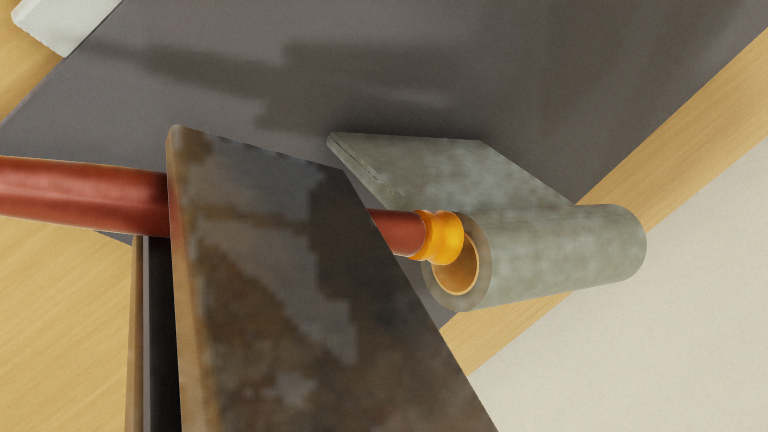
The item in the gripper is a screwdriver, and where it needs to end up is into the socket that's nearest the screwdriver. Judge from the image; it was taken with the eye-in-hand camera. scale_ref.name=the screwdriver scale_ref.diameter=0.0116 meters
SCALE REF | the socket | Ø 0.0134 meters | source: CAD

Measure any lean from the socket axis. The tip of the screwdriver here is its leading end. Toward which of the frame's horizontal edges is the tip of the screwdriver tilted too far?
Toward the bottom edge
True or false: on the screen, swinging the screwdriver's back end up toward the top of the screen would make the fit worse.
True
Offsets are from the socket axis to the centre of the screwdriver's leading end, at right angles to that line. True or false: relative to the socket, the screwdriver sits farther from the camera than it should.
False
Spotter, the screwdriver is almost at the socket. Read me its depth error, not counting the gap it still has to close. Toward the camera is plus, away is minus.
+1 mm
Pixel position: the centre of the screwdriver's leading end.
(446, 238)
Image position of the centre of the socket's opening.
(453, 261)
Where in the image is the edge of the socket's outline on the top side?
(450, 230)
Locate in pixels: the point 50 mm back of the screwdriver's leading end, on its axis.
(226, 212)
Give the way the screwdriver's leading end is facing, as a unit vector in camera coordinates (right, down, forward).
[0.79, 0.11, 0.60]
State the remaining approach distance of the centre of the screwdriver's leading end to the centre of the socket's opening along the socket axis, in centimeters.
0.2 cm
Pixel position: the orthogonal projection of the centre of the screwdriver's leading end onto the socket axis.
(446, 262)
